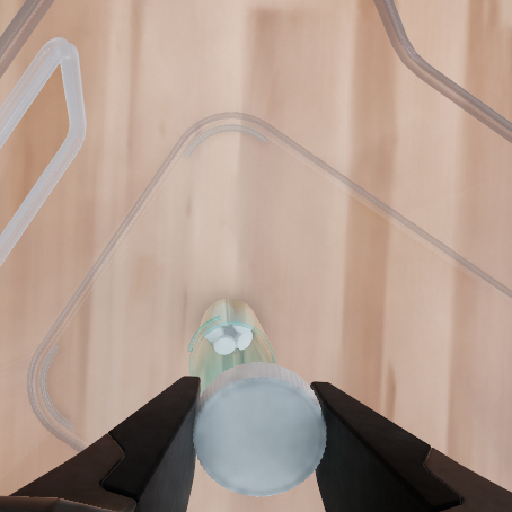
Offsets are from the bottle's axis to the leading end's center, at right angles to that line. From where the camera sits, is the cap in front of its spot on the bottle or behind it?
behind

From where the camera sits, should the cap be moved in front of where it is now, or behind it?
in front

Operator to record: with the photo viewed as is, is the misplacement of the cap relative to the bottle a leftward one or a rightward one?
Rightward

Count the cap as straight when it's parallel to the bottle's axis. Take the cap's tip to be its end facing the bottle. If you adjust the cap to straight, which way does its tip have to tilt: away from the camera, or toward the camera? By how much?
Away from the camera, 10 degrees

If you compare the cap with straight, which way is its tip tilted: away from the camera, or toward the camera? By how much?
Toward the camera, 10 degrees

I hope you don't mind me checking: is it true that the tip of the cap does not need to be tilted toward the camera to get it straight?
Yes
